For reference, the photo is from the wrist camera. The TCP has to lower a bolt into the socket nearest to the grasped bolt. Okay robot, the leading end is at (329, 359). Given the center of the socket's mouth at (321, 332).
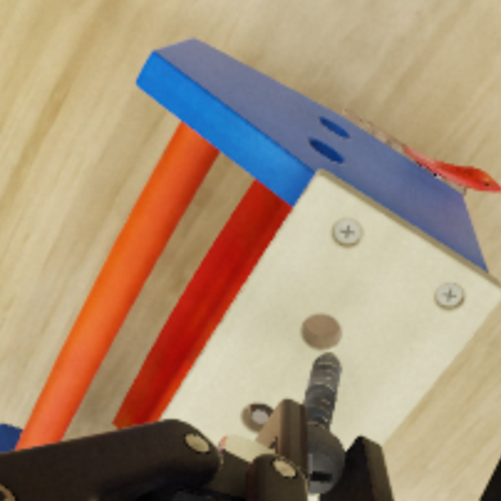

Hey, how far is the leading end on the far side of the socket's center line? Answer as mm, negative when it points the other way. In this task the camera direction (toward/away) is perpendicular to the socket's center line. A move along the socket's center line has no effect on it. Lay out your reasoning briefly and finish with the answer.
Leading end at (329, 359), socket at (321, 332)
Gap along the axis ≈ 9.8 mm
Pushed straight in, it lands at (331, 344)
Its miss has a component of 10.0 px away from the camera
Scale that way ≈ 2.78 px/mm
Offset = 10.0 / 2.78 = 3.6 mm
So: +3.6
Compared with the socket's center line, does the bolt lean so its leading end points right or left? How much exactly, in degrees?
right, 2°
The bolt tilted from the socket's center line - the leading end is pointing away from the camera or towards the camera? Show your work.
If it were straight, the bolt would be seen about 30° from end-on
It's seen about 37° from end-on
Its rear end leans 37 - 30 = 7° away from the camera, so its leading end points towards the camera
So: towards
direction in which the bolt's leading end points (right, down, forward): [0.10, -0.44, 0.89]
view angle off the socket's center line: 28°
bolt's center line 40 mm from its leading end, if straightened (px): (318, 434)
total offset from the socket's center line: 5.2 mm
